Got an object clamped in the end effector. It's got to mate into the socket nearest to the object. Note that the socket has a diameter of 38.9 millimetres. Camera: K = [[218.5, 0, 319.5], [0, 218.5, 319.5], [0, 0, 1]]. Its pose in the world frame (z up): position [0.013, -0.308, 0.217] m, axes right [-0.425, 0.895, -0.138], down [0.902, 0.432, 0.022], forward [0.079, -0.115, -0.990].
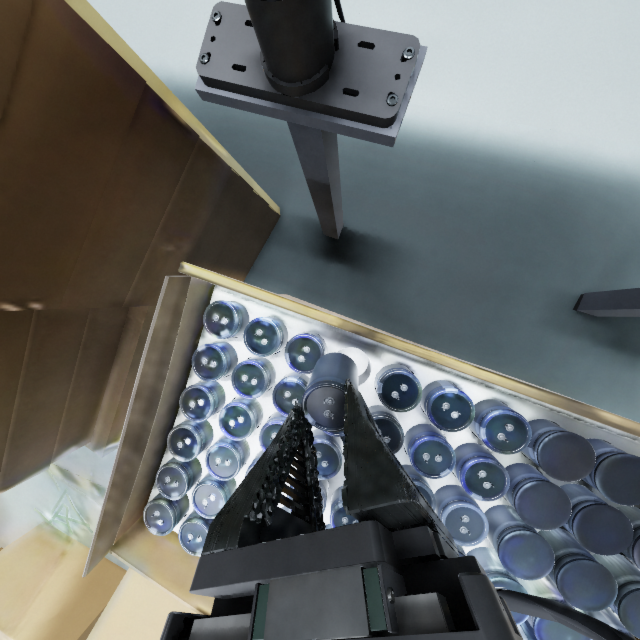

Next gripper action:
Tilt the object's tail end 13° toward the top of the picture, pivoting on its leading end. Shift the object 13.0 mm to the right and 1.7 mm toward the bottom of the picture. Then slide it straight in.
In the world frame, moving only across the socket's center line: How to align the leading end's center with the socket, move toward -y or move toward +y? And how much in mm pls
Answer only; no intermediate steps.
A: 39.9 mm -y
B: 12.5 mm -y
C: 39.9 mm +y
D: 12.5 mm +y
D
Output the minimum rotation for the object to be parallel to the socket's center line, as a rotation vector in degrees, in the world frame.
[4, -13, 0]
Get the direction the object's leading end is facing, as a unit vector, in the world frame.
[-0.22, -0.07, -0.97]
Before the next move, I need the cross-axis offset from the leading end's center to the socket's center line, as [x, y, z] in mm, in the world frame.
[-4.1, 12.5, 0.0]
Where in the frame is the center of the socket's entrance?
(351, 367)
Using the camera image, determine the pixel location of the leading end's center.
(336, 372)
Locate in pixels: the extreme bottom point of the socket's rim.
(351, 387)
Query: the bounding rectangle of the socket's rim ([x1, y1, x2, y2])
[331, 347, 371, 386]
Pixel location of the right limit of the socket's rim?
(371, 367)
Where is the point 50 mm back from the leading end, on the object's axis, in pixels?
(328, 408)
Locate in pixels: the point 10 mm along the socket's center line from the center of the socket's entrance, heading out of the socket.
(351, 369)
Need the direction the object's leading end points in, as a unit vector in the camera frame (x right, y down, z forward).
[0.17, -0.25, 0.95]
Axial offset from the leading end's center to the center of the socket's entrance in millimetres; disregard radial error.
Can't tell exactly when looking along the axis: about 23 to 47 mm. A look from the side would settle it.
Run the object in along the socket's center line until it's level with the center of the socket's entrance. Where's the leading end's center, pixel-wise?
(337, 365)
